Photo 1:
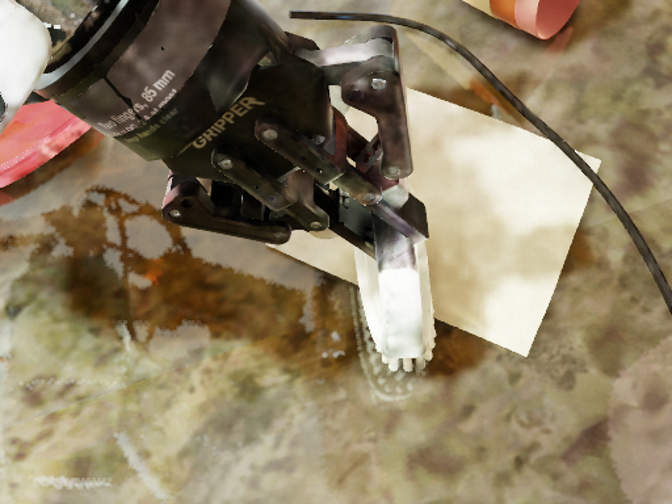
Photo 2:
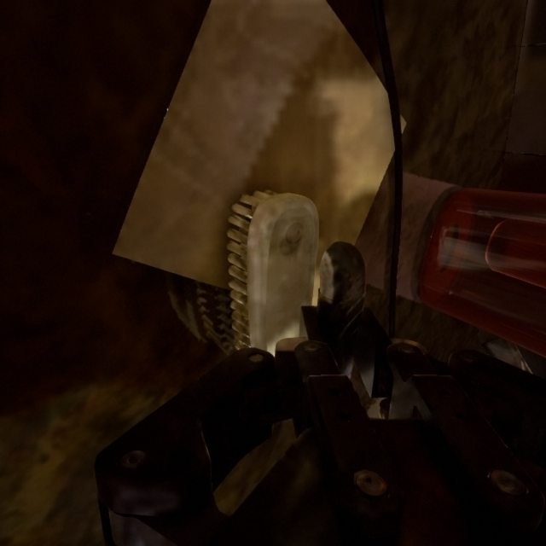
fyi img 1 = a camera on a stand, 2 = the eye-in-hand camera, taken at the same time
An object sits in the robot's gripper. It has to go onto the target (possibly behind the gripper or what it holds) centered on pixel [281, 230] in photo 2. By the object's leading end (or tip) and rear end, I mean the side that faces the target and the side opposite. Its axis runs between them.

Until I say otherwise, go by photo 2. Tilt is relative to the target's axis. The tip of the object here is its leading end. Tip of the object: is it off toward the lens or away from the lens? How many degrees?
Away from the lens, 2°
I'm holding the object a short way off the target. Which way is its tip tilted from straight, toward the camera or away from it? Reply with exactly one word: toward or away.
away
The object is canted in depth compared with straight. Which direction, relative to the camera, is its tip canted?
Away from the camera
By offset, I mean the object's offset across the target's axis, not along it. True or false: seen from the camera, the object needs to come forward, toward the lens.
False
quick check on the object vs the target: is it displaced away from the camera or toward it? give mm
toward the camera, 3.6 mm
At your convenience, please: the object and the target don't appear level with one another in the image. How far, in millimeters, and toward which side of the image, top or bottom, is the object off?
Toward the bottom, 32.8 mm
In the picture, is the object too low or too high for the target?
It's too low in the picture.
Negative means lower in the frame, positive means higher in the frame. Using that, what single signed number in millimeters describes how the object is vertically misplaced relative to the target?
-32.8 mm
